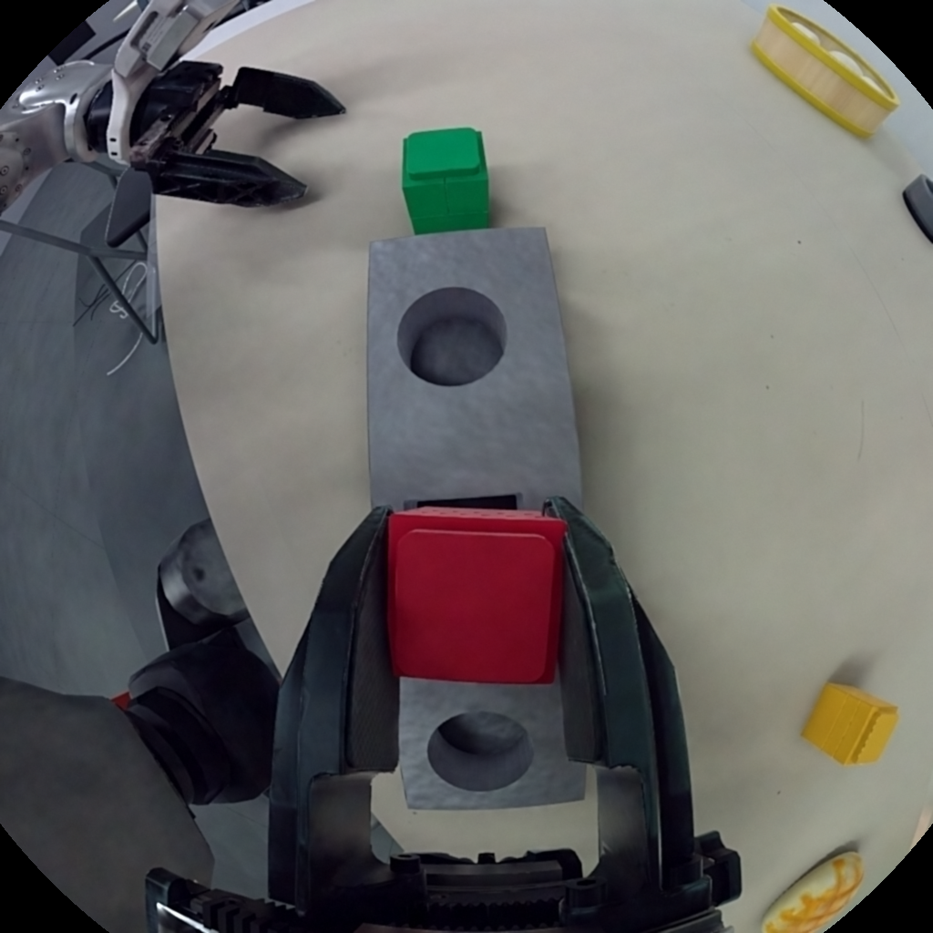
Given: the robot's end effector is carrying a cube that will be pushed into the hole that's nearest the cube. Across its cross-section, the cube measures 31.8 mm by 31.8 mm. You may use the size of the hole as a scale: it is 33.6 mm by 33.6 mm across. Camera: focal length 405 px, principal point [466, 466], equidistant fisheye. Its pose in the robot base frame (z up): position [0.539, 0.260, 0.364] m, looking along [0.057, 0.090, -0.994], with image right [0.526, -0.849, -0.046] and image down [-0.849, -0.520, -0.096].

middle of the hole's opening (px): [466, 556]
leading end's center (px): [479, 567]
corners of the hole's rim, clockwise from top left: [402, 500], [522, 492], [529, 610], [411, 616]
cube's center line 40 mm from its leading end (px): [473, 608]
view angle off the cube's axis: 11 degrees
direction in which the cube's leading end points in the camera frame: [0.06, 0.07, 1.00]
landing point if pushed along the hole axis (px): [479, 565]
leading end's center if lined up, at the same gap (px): [465, 557]
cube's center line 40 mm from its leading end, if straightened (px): [475, 601]
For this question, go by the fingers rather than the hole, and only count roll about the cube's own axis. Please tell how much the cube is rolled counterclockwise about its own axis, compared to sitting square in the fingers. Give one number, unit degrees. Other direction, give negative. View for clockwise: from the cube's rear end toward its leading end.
-5
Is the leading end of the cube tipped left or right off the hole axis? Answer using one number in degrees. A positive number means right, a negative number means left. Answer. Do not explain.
1
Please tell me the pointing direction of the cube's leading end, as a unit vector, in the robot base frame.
[0.03, 0.01, -1.00]
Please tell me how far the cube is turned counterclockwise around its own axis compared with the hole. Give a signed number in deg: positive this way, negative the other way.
-6
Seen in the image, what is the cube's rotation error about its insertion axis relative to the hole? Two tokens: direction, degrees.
clockwise 6
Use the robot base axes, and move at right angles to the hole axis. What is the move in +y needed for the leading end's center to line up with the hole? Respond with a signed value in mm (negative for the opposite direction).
4.5
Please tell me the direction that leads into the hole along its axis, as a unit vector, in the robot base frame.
[0.00, 0.00, -1.00]
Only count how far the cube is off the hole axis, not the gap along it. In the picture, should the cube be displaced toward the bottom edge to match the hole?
No
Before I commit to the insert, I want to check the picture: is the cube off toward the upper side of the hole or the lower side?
It's off toward the lower side in the picture.
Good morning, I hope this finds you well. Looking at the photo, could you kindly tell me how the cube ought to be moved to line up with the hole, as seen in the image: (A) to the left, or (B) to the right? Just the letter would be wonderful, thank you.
A
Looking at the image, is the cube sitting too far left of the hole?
No
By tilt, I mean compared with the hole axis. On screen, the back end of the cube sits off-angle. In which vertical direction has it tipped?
Down
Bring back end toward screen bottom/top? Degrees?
Toward screen top, 2°
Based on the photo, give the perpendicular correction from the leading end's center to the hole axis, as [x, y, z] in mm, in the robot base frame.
[0.3, 4.5, 0.0]
